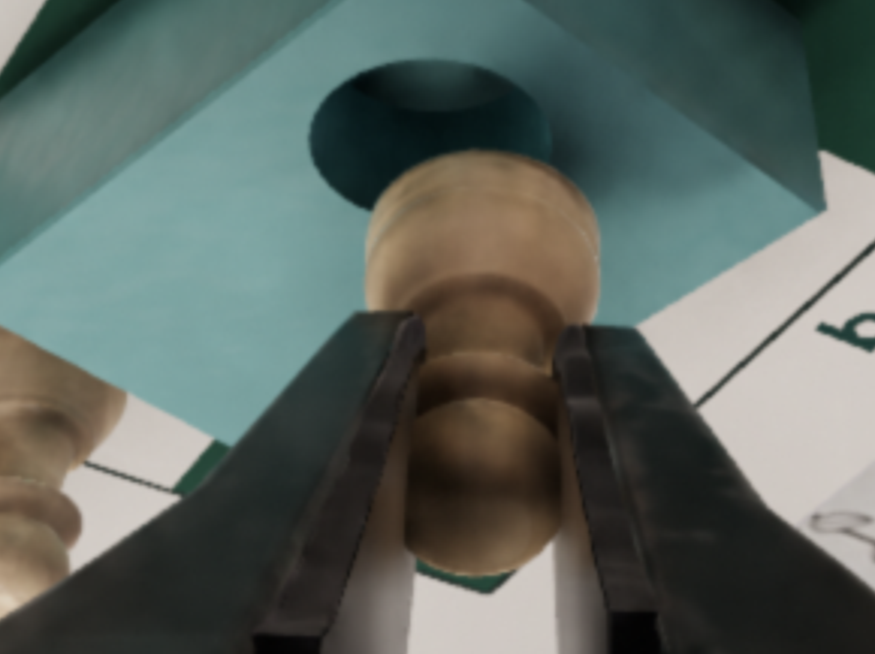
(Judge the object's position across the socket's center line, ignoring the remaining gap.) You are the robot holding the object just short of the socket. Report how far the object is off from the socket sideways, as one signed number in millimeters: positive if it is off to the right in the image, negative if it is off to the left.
+3.9 mm
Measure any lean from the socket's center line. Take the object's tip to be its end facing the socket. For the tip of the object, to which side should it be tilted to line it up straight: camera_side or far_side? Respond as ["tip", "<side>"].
["tip", "camera_side"]
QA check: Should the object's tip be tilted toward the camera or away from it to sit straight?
The tip should be tilted 10° toward the camera.
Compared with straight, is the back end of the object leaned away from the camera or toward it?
Toward the camera
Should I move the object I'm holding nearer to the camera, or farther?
I should move it nearer.
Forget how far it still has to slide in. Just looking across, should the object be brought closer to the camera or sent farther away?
closer
